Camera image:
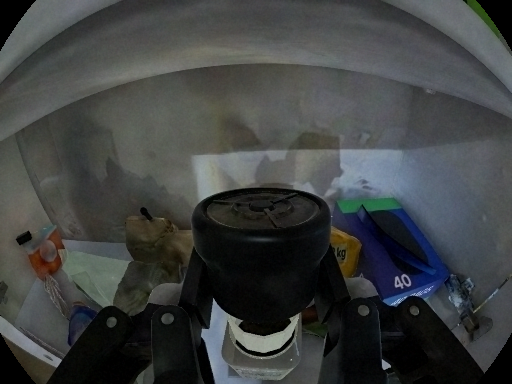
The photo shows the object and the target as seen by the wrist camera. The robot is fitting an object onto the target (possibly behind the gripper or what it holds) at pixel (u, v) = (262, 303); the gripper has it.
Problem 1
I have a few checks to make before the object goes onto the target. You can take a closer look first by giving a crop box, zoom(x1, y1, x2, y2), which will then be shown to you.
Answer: zoom(170, 144, 410, 384)
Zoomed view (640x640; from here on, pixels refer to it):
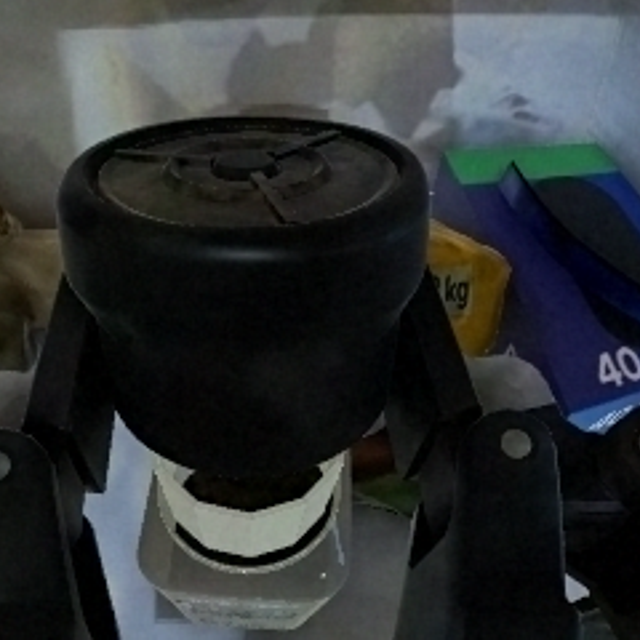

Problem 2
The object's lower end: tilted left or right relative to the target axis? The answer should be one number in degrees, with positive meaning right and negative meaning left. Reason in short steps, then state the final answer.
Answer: Lower end at (250, 373)
30 mm back along its center line: (247, 214)
If it were straight, that would be at (250, 250)
The difference has a component of 2.7 px left
At about 7.34 px/mm, that's 2.7 / 7.34 = 0.4 mm
Its top leans asin(0.4 / 30) = 1° that way, so its lower end points right
So: +1

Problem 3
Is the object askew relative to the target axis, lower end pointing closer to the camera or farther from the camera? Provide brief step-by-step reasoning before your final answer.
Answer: Lower end at (250, 373)
30 mm back along its center line: (247, 214)
If it were straight, that would be at (250, 250)
The difference has a component of 43.3 px farther from the camera
At about 4.99 px/mm, that's 43.3 / 4.99 = 8.7 mm
Its top leans asin(8.7 / 30) = 17° that way, so its lower end points closer to the camera
So: closer

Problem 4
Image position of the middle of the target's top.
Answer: (247, 424)

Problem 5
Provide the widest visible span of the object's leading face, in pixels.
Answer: 277

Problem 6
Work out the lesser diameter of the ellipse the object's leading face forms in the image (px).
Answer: 180

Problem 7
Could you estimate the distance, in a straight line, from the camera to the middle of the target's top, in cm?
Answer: 11.3 cm

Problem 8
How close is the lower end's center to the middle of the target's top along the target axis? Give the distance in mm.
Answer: 21.7 mm

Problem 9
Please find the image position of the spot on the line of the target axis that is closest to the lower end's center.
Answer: (247, 369)

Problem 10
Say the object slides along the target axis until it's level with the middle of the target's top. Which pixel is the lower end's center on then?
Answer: (250, 427)
